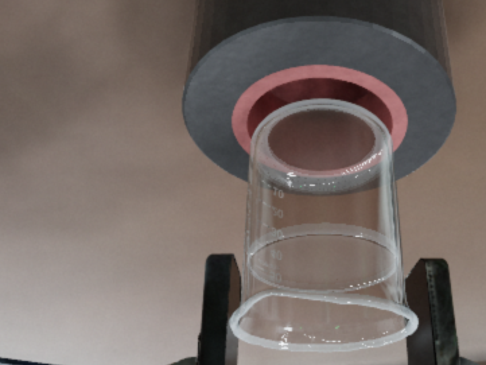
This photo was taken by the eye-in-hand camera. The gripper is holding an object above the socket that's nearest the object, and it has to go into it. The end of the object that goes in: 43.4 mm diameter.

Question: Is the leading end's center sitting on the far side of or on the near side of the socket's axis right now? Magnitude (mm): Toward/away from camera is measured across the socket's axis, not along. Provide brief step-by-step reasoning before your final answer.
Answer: Leading end at [321, 140], socket at [320, 130]
Gap along the axis ≈ 2.3 mm
Pushed straight in, it lands at [321, 134]
Its miss has a component of 4.0 px to the far side
Scale that way ≈ 2.02 px/mm
Offset = 4.0 / 2.02 = 2.0 mm
=> Far side, 2.0 mm
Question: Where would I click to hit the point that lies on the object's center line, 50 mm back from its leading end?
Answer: [323, 293]
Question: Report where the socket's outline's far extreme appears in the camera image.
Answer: [320, 170]
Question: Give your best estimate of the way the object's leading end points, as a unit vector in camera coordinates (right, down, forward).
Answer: [-0.02, -0.92, 0.40]
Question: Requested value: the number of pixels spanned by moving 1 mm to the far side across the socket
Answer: 2.0
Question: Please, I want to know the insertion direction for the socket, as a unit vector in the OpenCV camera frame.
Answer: [-0.01, -0.93, 0.38]
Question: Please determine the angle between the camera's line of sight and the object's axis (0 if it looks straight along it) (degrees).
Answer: 52°
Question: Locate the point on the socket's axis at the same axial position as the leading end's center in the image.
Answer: [320, 136]
